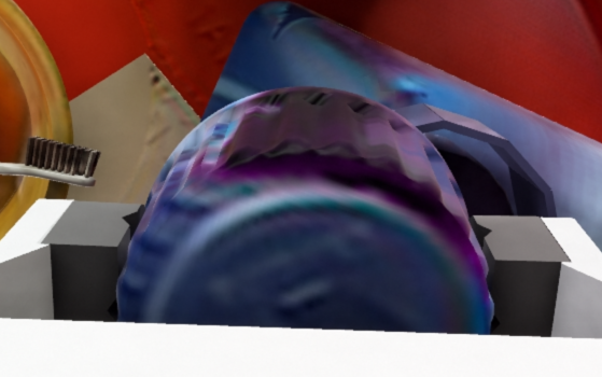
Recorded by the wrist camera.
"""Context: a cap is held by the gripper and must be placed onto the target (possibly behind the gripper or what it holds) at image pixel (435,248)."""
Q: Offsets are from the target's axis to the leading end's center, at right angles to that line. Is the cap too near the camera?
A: Yes
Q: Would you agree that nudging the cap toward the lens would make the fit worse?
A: Yes
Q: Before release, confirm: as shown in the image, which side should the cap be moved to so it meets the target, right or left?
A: Right
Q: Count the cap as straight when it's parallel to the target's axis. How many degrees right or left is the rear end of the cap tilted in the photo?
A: 2.3° left.
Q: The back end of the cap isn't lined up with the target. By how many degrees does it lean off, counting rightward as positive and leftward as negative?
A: -2.3°
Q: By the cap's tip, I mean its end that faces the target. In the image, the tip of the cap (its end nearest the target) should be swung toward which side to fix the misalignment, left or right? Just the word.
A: left
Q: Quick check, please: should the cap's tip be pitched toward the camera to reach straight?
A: No
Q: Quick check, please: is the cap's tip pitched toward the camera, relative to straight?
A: Yes
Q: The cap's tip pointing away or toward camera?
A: toward
